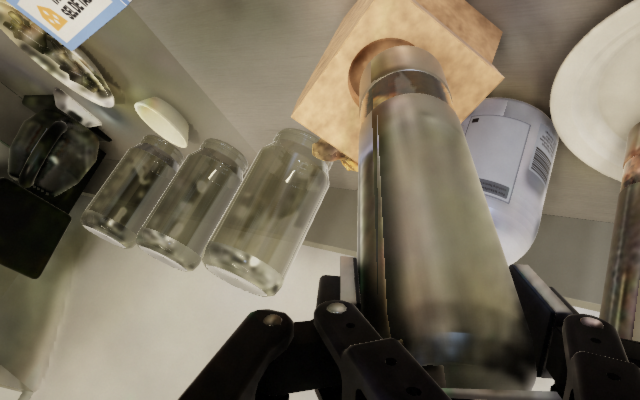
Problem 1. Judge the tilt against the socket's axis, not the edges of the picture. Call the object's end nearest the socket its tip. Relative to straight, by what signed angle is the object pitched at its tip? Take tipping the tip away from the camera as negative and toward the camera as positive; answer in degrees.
+8°
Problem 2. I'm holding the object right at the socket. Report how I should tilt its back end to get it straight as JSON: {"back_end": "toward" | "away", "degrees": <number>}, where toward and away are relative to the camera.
{"back_end": "toward", "degrees": 8}
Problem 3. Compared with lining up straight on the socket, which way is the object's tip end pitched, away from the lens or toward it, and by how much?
Toward the lens, 8°
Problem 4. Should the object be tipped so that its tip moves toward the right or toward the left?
Its tip should move toward the left.
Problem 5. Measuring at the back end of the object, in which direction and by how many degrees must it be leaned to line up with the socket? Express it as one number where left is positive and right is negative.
-2°
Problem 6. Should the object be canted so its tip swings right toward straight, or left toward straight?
Left
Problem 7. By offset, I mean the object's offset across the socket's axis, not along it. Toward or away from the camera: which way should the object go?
Away from the camera
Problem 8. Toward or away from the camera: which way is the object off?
Toward the camera
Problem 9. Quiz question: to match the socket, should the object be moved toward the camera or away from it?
Away from it
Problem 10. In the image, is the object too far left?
No
